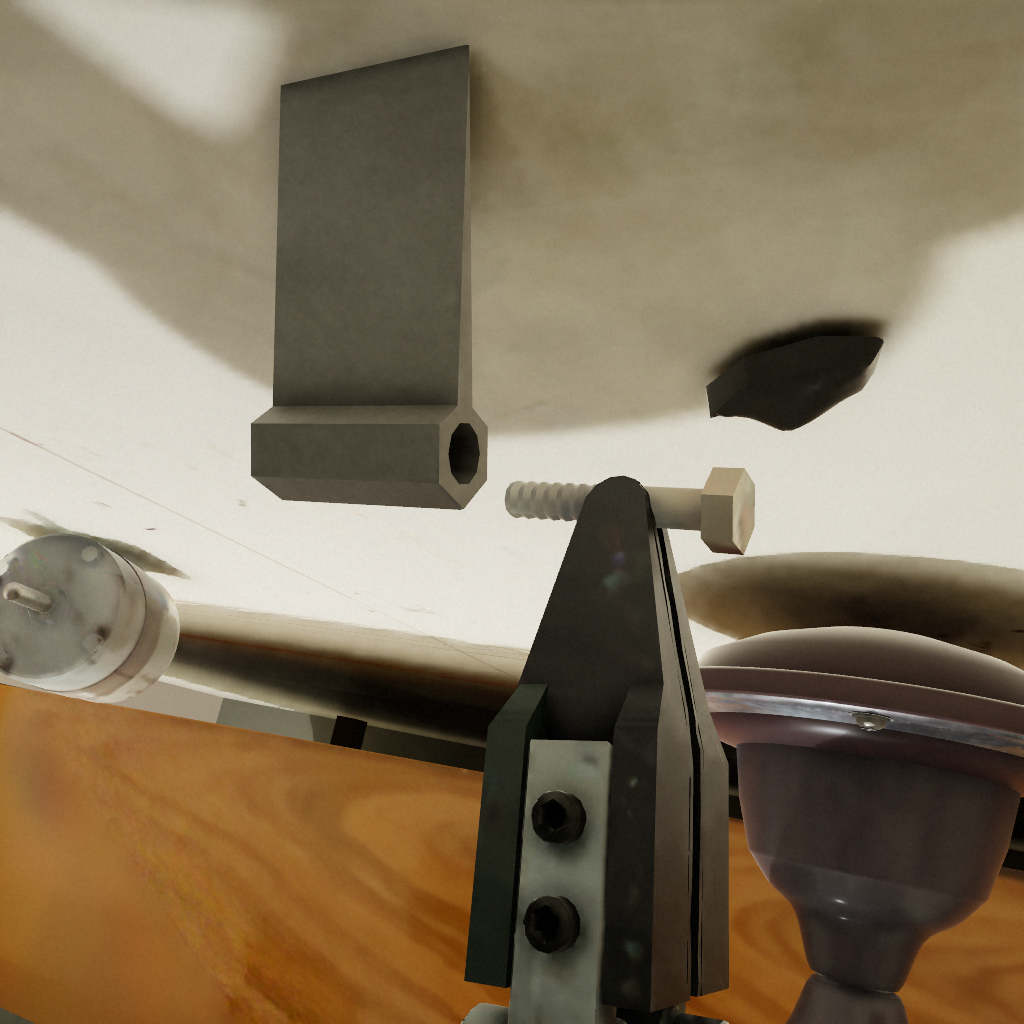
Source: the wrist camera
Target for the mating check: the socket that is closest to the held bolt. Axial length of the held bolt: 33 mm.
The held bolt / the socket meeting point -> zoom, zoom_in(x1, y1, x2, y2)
zoom_in(420, 330, 730, 640)
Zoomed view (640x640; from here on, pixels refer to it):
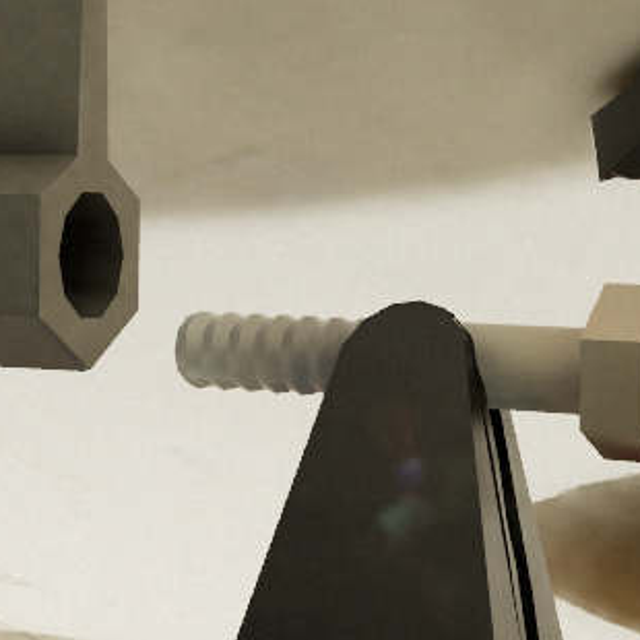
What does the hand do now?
Swing the held bolt's tail end 4° away from the camera, pivoting on its leading end. Move the held bolt 6.3 mm up in the image. Then slide it straight in.
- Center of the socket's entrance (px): (92, 255)
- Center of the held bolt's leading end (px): (192, 348)
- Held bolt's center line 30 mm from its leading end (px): (613, 372)
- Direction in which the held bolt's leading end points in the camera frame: [-0.86, -0.06, 0.51]
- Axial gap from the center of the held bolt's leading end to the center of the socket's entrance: 8.3 mm
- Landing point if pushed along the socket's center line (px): (89, 344)
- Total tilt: 4°
